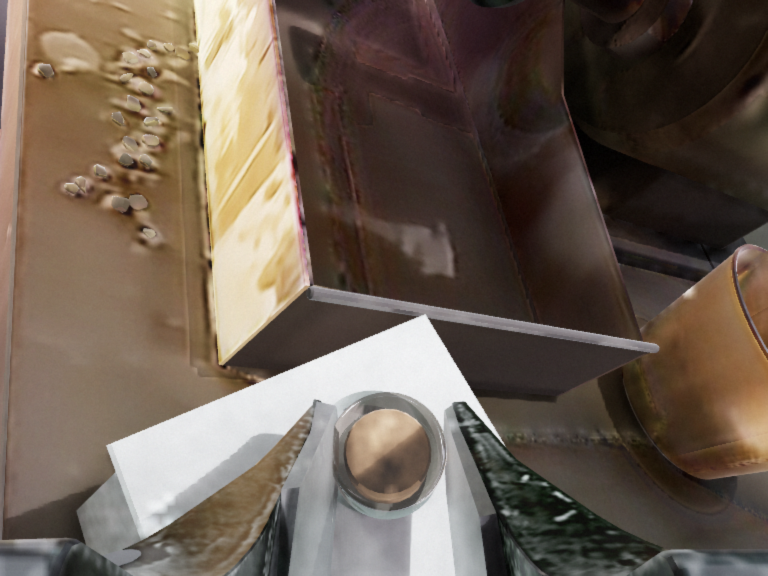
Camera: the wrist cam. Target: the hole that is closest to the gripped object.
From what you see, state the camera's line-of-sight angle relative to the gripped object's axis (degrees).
10°
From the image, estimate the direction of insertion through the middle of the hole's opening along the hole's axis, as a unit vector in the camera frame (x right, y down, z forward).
[-0.19, 0.50, 0.85]
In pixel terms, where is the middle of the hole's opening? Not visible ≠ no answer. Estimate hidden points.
(376, 450)
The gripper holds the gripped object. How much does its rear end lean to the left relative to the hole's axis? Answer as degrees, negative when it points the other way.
11
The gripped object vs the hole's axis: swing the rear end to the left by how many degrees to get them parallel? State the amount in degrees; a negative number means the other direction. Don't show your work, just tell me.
-11
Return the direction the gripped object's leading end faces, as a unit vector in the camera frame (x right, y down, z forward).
[-0.01, 0.41, 0.91]
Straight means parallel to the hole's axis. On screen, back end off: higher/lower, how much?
Lower, 6°
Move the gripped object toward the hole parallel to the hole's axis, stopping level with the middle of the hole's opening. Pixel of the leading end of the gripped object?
(383, 467)
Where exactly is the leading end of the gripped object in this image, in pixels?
(386, 463)
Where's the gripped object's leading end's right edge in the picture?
(440, 464)
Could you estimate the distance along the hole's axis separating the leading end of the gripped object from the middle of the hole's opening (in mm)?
4 mm
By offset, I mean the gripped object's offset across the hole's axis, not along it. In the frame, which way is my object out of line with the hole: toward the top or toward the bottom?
bottom
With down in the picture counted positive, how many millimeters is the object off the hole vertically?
4 mm
